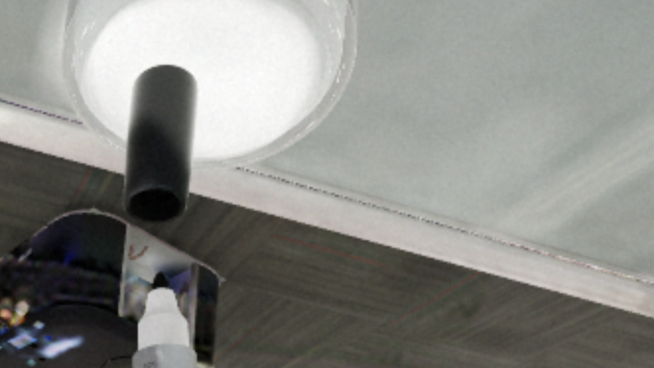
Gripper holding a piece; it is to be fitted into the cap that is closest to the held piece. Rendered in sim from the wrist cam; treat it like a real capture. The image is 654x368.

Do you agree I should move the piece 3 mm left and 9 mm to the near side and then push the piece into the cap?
No. Tilt the piece's rear end 7 deg left, pivoting on its leading end. Then make that move, and guide it straight in.
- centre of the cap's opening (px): (154, 205)
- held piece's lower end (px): (159, 272)
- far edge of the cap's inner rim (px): (153, 221)
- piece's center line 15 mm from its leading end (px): (162, 324)
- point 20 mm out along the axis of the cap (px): (148, 274)
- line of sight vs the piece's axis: 59 deg
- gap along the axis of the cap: 14 mm
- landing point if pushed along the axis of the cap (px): (163, 226)
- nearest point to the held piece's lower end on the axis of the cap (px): (150, 253)
